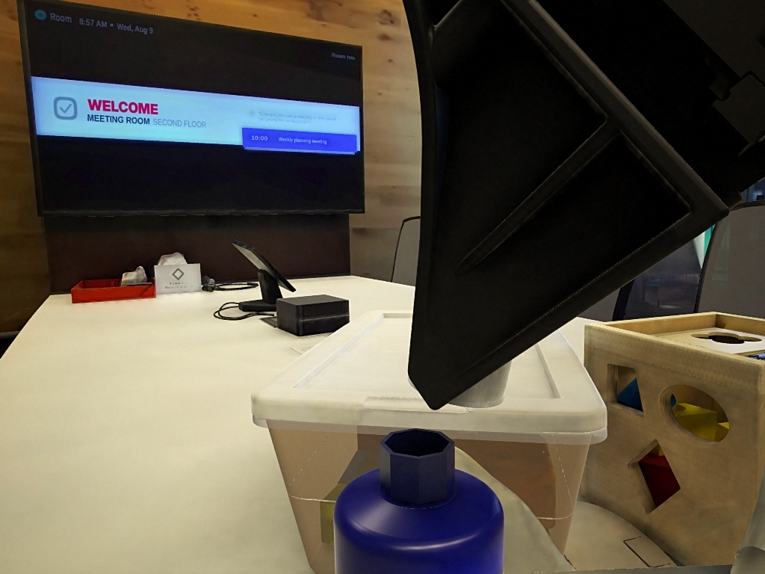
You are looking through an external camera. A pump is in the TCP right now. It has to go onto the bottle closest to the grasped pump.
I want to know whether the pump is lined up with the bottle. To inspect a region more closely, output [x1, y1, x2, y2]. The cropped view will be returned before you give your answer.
[270, 270, 540, 540]
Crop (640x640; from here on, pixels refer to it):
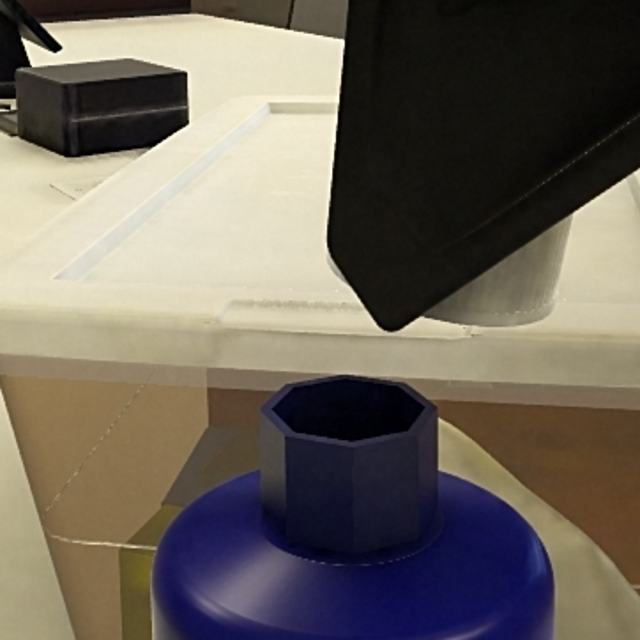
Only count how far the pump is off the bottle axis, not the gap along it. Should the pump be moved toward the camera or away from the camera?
away from the camera
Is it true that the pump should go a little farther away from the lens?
Yes
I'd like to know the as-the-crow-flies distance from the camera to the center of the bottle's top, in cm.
16.2 cm
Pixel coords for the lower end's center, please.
[439, 277]
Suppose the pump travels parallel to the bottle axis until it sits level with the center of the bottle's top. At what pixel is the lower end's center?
[439, 418]
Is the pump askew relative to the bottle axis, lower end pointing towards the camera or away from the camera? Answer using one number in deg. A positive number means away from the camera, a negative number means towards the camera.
3
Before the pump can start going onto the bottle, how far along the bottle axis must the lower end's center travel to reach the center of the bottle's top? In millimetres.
18 mm
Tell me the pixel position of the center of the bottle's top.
[348, 408]
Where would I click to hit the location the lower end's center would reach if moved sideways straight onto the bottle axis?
[346, 270]
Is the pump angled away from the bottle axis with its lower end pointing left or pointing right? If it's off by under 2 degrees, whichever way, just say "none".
left
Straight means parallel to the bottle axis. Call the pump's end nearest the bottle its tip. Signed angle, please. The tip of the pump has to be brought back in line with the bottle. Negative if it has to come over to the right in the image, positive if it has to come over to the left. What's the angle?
-11°
